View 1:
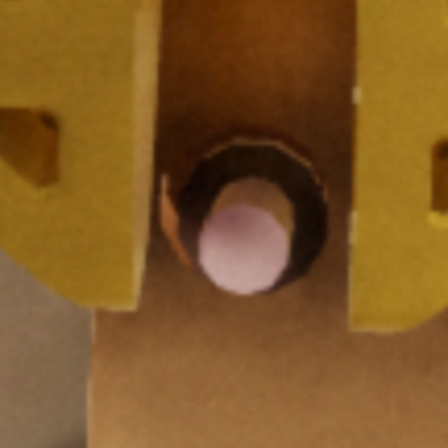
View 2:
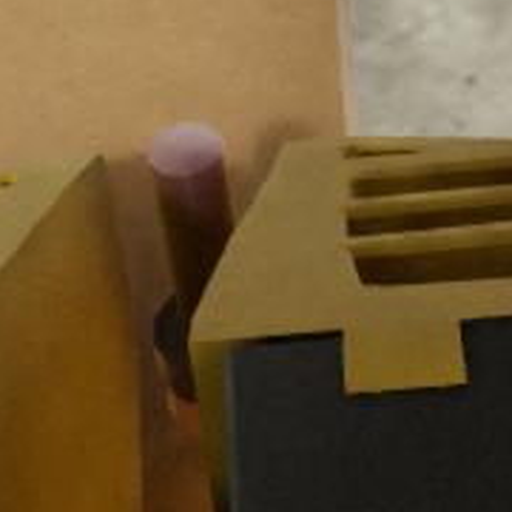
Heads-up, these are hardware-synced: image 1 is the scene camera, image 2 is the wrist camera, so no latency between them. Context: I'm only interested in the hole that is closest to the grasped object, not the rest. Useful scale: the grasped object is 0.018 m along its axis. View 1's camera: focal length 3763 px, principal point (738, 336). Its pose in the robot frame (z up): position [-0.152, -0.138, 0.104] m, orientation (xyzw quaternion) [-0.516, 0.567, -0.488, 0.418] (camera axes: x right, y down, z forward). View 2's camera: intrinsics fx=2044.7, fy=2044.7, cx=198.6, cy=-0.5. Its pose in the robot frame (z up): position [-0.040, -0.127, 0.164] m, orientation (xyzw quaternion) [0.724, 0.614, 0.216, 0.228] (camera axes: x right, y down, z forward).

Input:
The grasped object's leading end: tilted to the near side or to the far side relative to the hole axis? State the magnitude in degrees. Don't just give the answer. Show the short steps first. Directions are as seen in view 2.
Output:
If it were straight, the grasped object would be seen about 44° from end-on
It's seen about 41° from end-on
Its back end leans 44 - 41 = 3° to the near side, so its leading end points to the far side
Final answer: Far side, 3 deg

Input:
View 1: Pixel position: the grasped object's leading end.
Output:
(253, 213)

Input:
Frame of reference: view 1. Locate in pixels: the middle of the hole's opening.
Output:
(244, 205)

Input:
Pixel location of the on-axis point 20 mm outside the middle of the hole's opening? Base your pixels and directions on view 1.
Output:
(240, 261)

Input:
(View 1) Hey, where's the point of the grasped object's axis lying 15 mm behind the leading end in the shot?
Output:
(249, 243)

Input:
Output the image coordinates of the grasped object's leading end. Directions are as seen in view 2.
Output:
(224, 356)

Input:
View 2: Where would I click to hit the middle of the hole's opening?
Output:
(238, 385)

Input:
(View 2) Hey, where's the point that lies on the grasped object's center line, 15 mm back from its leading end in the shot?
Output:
(189, 189)

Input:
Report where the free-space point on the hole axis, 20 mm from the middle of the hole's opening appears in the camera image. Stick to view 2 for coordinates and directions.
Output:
(189, 151)

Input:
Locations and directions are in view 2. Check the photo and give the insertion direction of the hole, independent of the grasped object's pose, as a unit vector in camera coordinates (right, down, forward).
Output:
[0.15, 0.79, 0.59]

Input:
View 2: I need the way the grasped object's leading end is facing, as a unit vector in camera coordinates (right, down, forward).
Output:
[0.14, 0.76, 0.63]

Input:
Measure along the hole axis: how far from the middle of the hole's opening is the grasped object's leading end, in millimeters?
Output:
2.7 mm

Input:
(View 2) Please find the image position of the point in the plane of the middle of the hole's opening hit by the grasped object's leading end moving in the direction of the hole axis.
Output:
(230, 385)

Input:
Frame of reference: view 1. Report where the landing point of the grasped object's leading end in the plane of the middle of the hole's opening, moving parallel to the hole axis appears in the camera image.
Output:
(253, 206)

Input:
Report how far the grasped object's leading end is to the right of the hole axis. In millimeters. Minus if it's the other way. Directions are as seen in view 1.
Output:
0.5

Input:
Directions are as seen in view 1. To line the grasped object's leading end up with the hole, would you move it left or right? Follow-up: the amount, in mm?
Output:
Left, 0.5 mm
